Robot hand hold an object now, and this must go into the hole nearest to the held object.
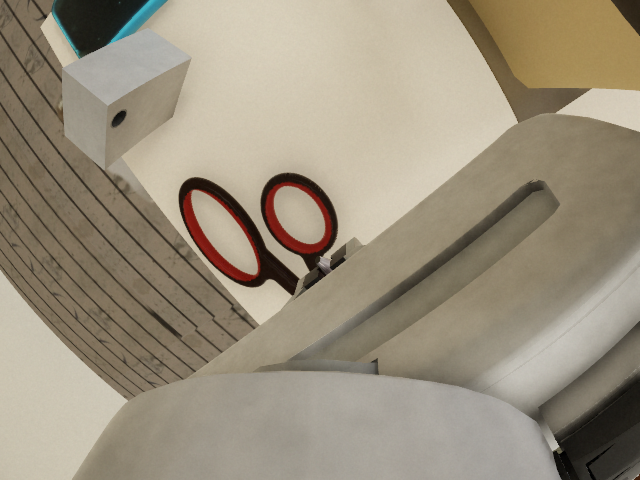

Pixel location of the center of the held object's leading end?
(317, 259)
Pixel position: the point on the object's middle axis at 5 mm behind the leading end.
(324, 263)
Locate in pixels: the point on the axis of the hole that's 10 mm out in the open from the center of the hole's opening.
(132, 129)
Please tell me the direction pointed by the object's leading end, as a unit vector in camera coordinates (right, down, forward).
[-0.60, -0.44, -0.66]
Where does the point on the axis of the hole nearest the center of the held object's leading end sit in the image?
(310, 266)
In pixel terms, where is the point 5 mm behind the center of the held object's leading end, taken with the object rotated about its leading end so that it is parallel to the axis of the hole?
(326, 265)
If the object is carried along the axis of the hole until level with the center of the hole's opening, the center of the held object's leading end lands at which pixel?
(122, 109)
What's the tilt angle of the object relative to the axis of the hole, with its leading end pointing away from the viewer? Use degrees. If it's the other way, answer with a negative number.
-30
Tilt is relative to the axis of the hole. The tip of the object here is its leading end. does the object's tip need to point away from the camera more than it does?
yes
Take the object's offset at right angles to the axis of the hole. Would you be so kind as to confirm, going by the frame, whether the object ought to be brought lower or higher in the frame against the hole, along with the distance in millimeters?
Lower, 4 mm
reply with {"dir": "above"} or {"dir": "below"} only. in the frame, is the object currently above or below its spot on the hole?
{"dir": "above"}
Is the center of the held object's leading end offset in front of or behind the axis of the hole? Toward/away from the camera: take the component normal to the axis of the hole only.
In front
